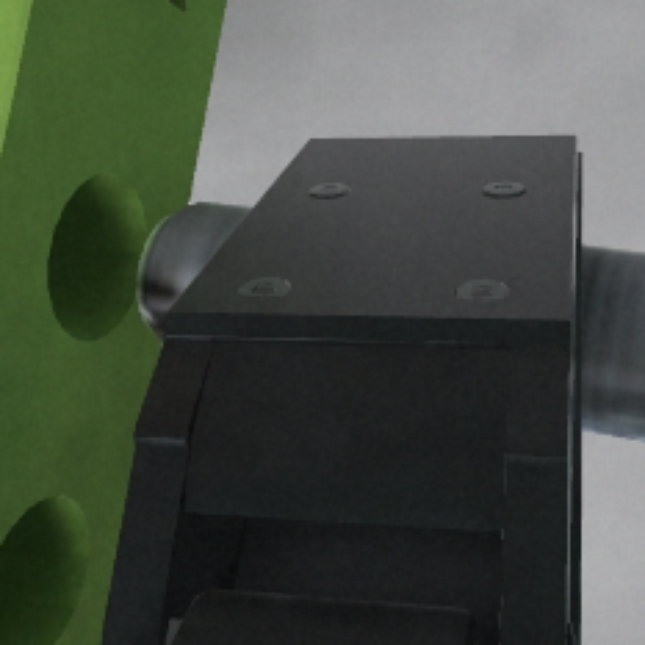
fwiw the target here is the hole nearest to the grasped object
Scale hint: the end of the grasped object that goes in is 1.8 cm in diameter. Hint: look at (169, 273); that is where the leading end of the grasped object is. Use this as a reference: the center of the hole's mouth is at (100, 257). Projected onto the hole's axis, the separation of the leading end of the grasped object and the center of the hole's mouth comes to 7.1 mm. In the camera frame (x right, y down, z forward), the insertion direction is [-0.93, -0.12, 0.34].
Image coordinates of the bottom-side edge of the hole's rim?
(86, 342)

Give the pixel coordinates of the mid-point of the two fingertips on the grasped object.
(450, 265)

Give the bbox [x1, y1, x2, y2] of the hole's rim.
[48, 172, 146, 342]

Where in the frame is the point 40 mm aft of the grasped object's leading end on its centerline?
(523, 327)

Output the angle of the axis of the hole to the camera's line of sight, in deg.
57°

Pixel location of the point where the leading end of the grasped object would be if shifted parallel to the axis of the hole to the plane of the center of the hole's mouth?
(114, 265)

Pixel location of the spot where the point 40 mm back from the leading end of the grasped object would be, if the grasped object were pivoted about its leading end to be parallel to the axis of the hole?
(523, 329)

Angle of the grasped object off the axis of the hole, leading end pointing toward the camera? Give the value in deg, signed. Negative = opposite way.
0

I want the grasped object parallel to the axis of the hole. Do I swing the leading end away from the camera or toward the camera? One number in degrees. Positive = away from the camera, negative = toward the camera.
0

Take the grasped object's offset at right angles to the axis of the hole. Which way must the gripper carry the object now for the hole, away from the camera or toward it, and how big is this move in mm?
Toward the camera, 3.1 mm.

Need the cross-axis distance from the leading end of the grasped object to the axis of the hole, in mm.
3.1 mm
